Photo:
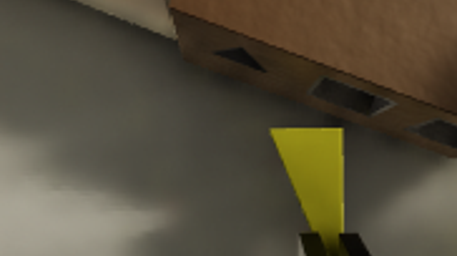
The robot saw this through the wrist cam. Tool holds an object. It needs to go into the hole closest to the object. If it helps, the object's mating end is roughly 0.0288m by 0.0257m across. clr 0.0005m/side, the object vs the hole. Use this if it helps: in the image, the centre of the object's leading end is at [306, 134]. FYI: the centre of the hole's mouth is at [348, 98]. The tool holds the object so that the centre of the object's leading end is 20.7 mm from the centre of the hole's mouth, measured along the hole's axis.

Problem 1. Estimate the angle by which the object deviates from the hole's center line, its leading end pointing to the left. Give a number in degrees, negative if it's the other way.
+19
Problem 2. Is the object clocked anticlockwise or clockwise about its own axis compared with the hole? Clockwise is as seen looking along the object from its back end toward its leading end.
anticlockwise
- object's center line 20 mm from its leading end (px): [306, 187]
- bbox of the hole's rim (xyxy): [309, 77, 393, 115]
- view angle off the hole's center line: 75°
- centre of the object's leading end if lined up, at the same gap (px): [330, 147]
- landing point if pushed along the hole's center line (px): [324, 82]
